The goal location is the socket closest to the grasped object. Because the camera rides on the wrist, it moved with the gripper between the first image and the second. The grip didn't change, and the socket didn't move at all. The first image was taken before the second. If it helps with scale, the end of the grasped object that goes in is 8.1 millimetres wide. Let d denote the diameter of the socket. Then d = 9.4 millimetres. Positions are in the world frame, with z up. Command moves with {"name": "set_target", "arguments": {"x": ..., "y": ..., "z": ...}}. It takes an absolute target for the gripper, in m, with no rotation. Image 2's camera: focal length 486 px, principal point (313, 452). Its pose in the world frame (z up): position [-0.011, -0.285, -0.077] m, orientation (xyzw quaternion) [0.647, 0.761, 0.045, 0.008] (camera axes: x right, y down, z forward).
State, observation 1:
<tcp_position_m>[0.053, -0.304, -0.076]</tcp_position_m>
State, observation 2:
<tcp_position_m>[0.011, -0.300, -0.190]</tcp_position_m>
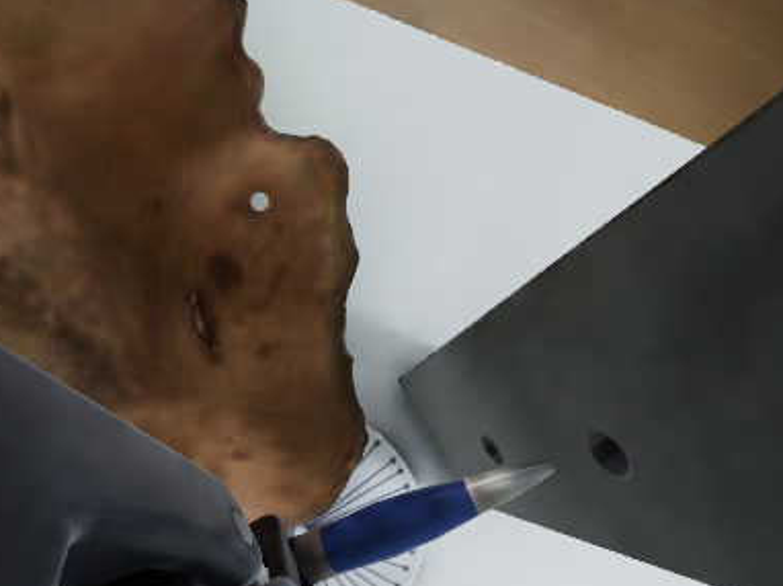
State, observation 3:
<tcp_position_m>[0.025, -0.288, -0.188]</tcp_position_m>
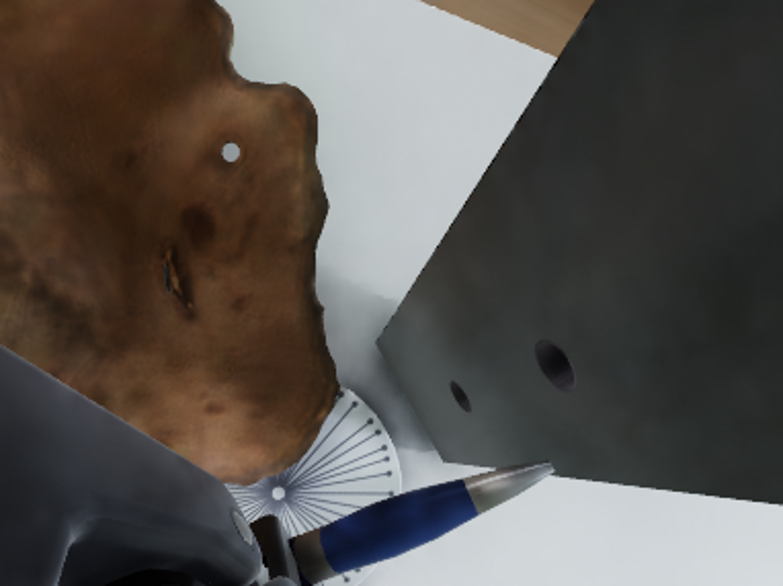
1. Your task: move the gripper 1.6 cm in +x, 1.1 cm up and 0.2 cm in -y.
{"name": "set_target", "arguments": {"x": 0.041, "y": -0.290, "z": -0.177}}
